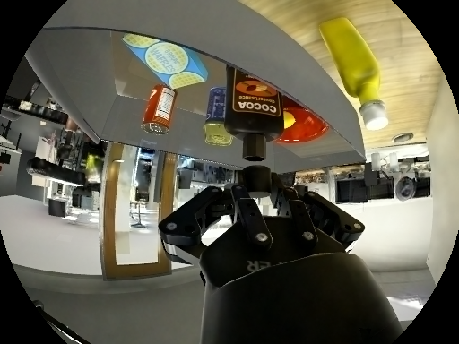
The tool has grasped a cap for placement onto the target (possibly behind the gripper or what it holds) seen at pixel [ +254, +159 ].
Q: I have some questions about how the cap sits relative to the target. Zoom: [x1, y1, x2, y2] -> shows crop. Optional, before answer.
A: [210, 130, 310, 230]
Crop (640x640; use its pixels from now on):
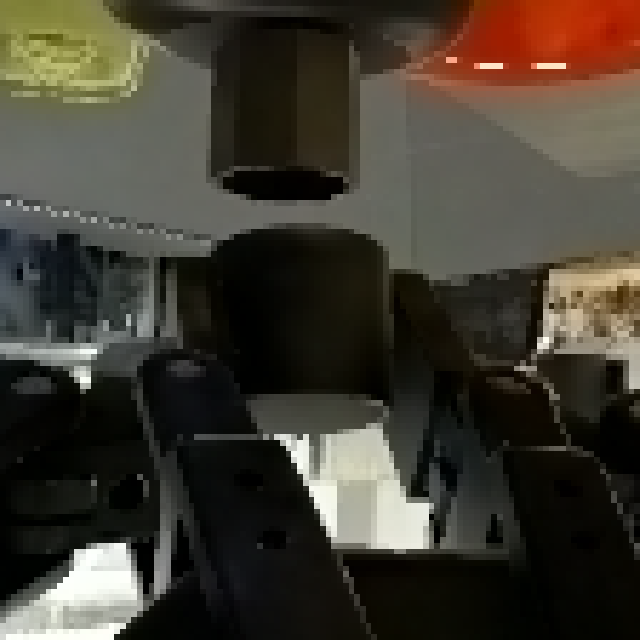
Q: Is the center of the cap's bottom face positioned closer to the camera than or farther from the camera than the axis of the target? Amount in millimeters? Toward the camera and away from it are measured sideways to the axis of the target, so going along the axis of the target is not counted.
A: Can't tell exactly from this view: somewhere between 7.0 mm closer and 9.0 mm farther. A closer look or another angle would help.
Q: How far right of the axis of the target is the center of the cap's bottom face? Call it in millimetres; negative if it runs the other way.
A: 2.6
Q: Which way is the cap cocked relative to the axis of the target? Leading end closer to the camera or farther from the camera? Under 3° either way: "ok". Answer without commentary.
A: farther
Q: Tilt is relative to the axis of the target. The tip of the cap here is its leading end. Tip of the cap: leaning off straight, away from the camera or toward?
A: Away
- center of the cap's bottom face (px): (297, 260)
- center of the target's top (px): (284, 186)
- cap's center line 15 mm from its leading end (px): (297, 347)
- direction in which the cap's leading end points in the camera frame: [0.06, -0.93, 0.36]
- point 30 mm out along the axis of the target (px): (277, 368)
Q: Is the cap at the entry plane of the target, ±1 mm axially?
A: no
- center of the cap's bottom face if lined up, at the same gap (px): (282, 257)
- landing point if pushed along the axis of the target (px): (299, 190)
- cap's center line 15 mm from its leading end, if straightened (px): (294, 351)
